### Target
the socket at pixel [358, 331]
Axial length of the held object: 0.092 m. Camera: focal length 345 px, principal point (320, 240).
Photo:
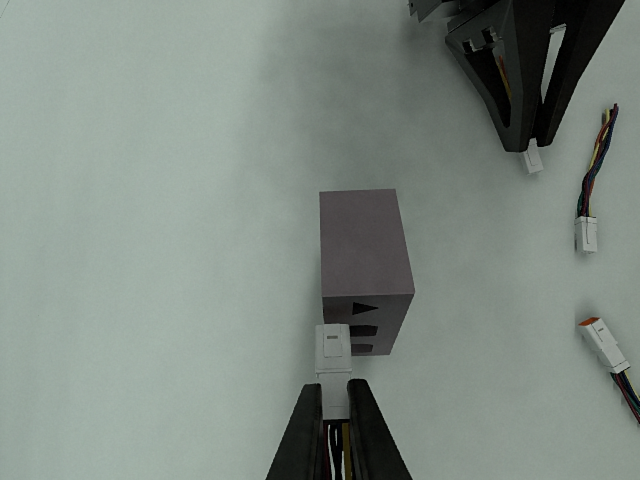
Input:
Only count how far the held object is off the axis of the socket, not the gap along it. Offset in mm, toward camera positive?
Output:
17.2 mm

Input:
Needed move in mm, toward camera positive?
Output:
-17.2 mm

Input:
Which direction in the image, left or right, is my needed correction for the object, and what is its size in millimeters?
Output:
Right, 9.0 mm
